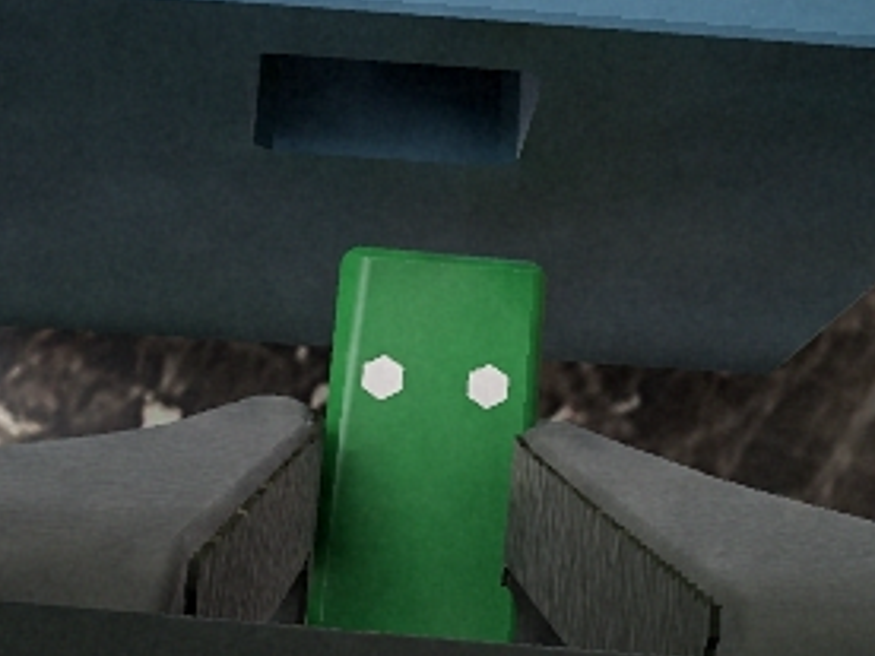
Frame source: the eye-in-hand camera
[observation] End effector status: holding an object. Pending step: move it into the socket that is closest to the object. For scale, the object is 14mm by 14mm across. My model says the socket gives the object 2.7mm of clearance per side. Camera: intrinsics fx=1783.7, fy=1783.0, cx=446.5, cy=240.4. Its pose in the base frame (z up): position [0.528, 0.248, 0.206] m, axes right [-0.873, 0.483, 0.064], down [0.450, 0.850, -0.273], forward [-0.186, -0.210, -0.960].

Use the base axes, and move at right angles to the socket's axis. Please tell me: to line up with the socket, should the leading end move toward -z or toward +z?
+z

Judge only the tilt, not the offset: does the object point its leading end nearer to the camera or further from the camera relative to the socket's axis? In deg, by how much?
Nearer, 2°

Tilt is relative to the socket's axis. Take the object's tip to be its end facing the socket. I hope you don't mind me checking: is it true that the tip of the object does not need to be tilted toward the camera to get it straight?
Yes
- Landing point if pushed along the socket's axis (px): [448, 152]
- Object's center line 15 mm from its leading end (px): [424, 484]

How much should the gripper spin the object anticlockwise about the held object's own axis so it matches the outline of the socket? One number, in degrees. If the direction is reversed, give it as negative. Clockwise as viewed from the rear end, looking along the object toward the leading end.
-1

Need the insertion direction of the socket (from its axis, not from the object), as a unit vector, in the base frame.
[-0.53, -0.85, 0.00]

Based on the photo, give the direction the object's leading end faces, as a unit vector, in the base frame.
[-0.55, -0.83, 0.03]
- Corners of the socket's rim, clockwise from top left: [241, 50], [546, 72], [515, 167], [254, 149]
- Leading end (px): [441, 274]

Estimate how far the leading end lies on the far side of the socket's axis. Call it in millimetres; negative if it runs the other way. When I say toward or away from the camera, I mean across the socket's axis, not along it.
7
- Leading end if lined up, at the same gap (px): [381, 242]
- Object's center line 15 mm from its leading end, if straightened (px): [430, 483]
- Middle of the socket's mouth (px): [389, 113]
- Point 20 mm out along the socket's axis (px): [371, 400]
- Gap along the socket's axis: 9 mm
